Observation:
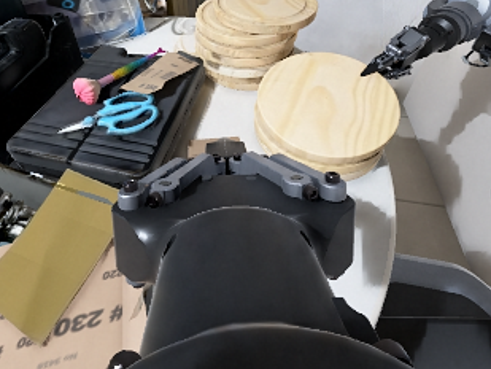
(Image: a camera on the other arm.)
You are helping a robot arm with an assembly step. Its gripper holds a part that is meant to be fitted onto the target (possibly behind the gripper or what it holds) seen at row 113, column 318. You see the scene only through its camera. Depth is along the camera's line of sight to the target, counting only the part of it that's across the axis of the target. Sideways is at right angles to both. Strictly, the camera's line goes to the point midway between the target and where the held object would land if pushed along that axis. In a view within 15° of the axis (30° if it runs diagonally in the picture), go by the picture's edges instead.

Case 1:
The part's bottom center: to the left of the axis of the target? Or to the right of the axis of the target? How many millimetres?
Hard to tell from this view: probably between 2 mm left and 9 mm right. A closer look or another angle would help.
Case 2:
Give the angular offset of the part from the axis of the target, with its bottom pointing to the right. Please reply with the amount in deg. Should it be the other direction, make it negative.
0
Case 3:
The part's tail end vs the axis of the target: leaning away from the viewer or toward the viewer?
Toward
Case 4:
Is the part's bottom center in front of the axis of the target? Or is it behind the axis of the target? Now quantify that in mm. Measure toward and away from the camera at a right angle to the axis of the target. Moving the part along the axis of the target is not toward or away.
Hard to tell from this view: probably between 8 mm in front and 8 mm behind. A closer look or another angle would help.
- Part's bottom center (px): [323, 104]
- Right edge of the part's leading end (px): [395, 122]
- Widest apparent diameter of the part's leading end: 140 px
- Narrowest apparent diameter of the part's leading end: 101 px
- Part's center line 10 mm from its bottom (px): [324, 100]
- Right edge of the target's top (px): [388, 132]
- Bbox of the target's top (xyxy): [254, 75, 387, 166]
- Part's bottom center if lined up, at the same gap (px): [320, 104]
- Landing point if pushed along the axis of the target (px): [320, 113]
